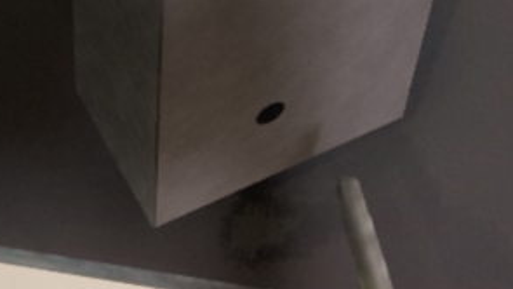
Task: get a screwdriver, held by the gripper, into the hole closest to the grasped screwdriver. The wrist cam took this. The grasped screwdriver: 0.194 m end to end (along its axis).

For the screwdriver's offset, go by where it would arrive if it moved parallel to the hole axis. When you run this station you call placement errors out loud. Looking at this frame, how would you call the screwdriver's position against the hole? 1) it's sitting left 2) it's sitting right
2
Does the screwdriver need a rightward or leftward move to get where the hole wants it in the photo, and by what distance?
Leftward, 4 mm
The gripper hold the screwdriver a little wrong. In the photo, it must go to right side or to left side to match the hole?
Left side
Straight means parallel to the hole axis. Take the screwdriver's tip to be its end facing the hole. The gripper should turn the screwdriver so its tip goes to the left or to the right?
So the tip goes to the left.
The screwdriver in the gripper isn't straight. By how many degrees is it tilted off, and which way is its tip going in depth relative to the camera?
24°, tip away from the camera
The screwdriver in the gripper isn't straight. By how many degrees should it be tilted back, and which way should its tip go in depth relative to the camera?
24°, tip toward the camera
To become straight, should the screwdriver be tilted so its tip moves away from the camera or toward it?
It should be tilted so its tip moves toward the camera.
